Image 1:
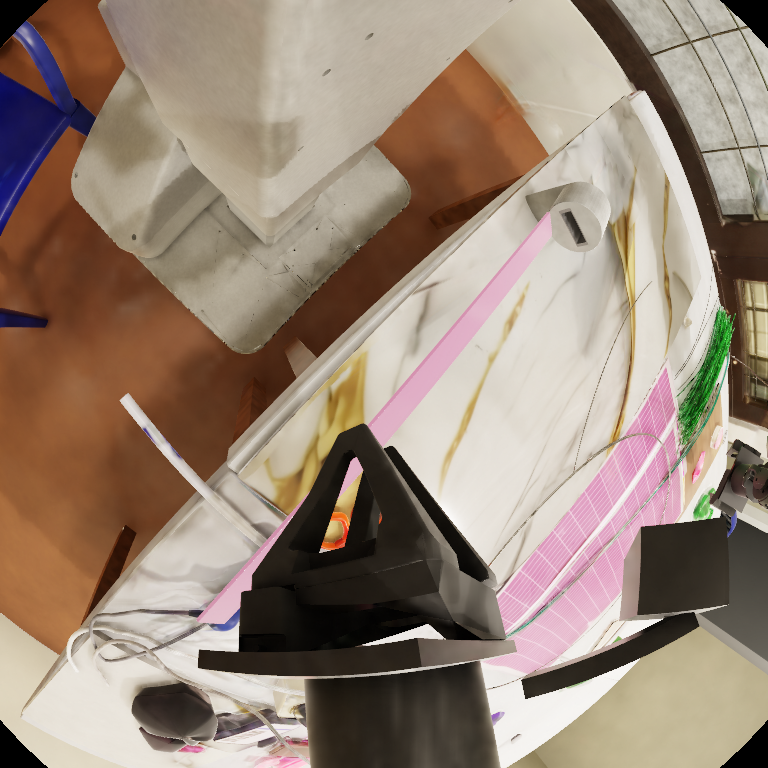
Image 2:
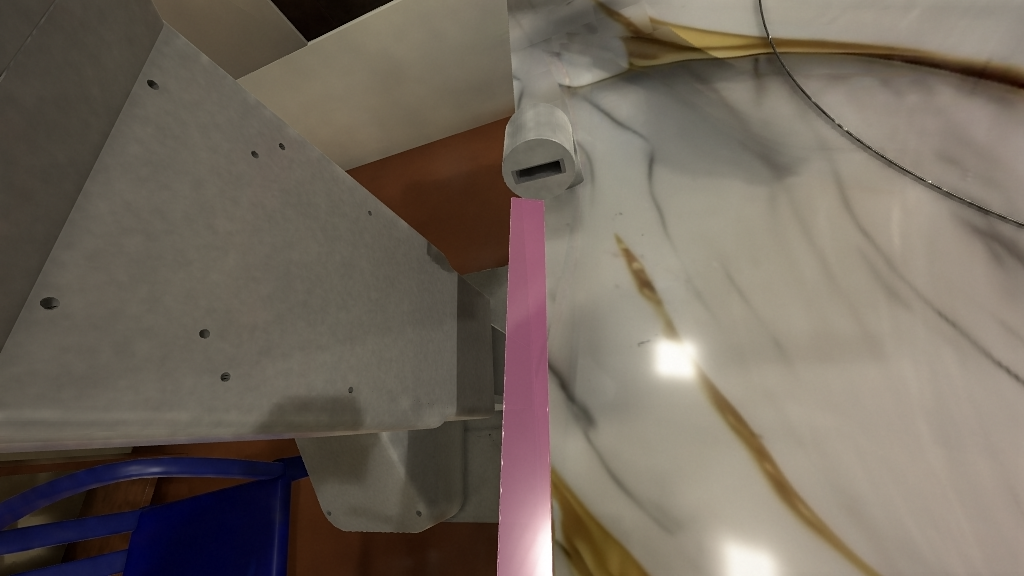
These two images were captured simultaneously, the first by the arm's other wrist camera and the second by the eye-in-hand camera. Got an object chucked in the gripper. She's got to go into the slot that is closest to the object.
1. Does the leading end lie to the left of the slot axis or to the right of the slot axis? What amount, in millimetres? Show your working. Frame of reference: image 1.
Leading end at [550, 223], slot at [573, 227]
Gap along the axis ≈ 5.2 mm
Pushed straight in, it lands at [552, 220]
Its miss has a component of 22.9 px to the left
Scale that way ≈ 1.46 px/mm
Offset = 22.9 / 1.46 = 15.7 mm
Answer: left, 15.7 mm
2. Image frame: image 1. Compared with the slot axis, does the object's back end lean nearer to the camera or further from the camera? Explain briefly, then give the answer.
If it were straight, the object would be seen about 35° from end-on
It's seen about 39° from end-on
Its back end leans 39 - 35 = 4° further from the camera, so its leading end points nearer to the camera
Answer: further
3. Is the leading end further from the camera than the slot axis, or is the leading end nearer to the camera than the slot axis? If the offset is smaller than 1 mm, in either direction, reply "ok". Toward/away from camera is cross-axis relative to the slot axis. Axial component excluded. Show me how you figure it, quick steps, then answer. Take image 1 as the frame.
Image 1: leading end at [550, 223], slot at [573, 227]
Image 2: leading end at [527, 199], slot at [538, 171]
Let g be the gap along the axis, d the offset away from image 1's camera, and s the offset to the right in image 1
s ≈ -15.6 mm
In image 1 it looks 5.7 mm out along the axis: 0.56 g + 0.83 d + 0.05 s = 5.7
In image 2 it looks -6.5 mm across the axis (right is positive): 0.78 d + 0.62 s = -6.5
Solving: g = 5.5 mm, d = 4.1 mm
Answer: further
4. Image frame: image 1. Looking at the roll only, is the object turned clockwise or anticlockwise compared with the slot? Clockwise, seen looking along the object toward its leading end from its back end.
clockwise
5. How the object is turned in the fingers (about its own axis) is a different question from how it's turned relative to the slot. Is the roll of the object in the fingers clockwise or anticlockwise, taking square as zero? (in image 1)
clockwise
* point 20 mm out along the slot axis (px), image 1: [566, 242]
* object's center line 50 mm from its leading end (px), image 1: [518, 263]
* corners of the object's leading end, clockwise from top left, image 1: [547, 211], [550, 211], [552, 235], [549, 234]
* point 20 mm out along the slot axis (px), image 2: [538, 195]
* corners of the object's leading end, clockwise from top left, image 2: [511, 196], [544, 200], [543, 202], [511, 198]
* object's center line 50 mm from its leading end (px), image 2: [527, 271]
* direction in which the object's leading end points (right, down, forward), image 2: [0.03, -0.86, 0.50]
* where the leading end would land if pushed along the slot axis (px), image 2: [527, 193]
